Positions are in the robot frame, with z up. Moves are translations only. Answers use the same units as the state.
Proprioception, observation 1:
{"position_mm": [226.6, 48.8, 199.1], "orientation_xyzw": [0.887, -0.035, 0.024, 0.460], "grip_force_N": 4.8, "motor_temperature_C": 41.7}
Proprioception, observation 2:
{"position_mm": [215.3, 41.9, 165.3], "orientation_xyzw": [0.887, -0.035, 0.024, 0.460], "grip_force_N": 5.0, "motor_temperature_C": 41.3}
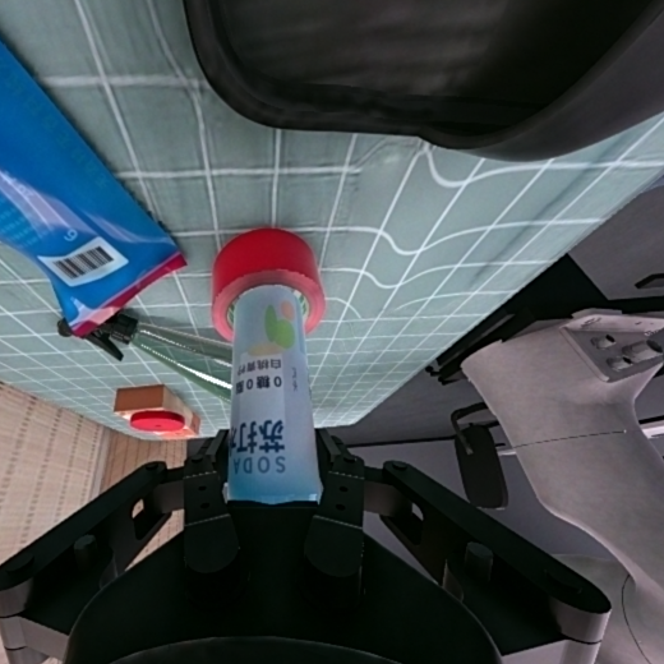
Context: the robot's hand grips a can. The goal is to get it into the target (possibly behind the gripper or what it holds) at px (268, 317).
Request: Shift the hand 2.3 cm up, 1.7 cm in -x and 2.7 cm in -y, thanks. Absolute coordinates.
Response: [198.3, 14.9, 188.3]
